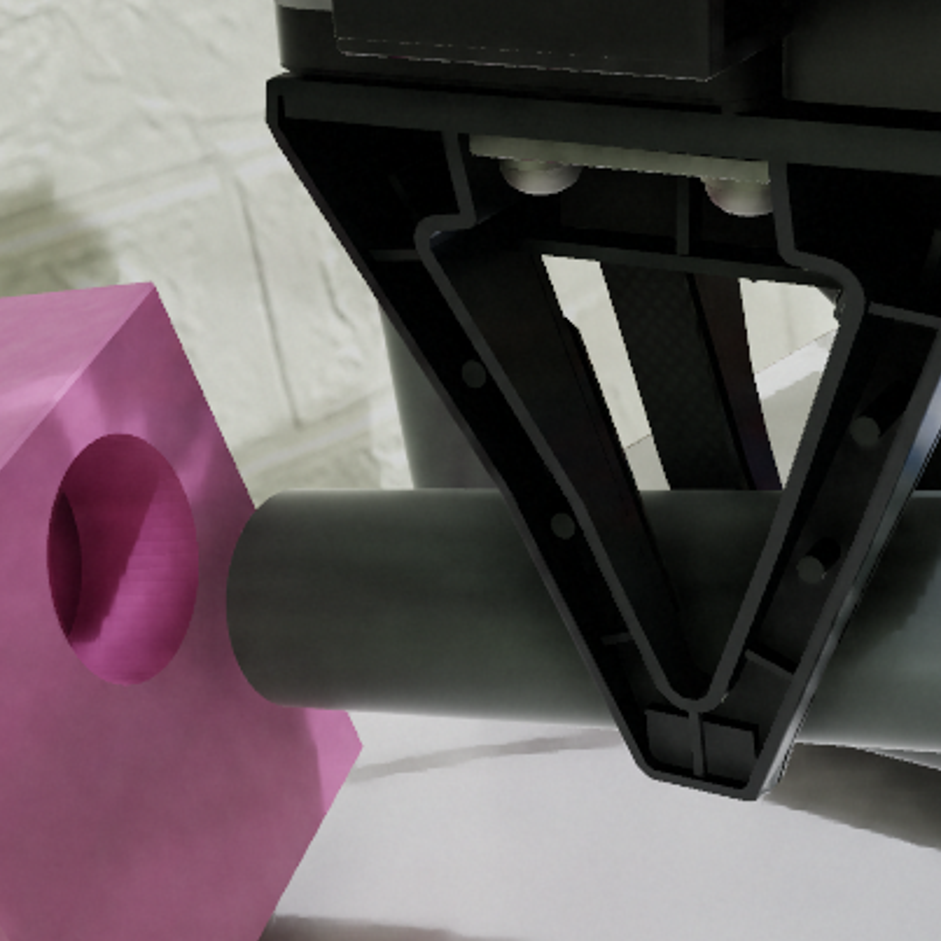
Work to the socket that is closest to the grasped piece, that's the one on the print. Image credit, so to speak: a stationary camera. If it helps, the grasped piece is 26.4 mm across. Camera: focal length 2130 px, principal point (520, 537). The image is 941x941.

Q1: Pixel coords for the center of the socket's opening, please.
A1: (126, 559)
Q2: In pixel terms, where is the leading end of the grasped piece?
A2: (293, 597)
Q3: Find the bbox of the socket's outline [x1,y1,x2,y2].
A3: [47, 433, 198, 685]
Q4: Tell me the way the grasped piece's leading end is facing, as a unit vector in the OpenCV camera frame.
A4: [-0.86, -0.01, 0.52]
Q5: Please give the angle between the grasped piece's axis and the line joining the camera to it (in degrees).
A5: 52.8°
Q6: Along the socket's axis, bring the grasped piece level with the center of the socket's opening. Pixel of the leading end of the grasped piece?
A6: (180, 601)
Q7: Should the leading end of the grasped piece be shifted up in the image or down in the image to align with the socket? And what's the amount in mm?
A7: up, 5.4 mm
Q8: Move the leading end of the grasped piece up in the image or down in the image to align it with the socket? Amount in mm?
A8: up, 5.4 mm
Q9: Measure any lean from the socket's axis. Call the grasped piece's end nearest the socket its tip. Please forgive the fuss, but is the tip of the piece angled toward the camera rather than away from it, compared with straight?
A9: No
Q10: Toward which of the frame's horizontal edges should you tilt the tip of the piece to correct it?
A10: Toward the bottom edge
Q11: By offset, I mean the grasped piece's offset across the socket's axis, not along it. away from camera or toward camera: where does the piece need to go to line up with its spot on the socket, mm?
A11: toward camera, 10.8 mm
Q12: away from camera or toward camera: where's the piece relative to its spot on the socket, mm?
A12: away from camera, 10.8 mm
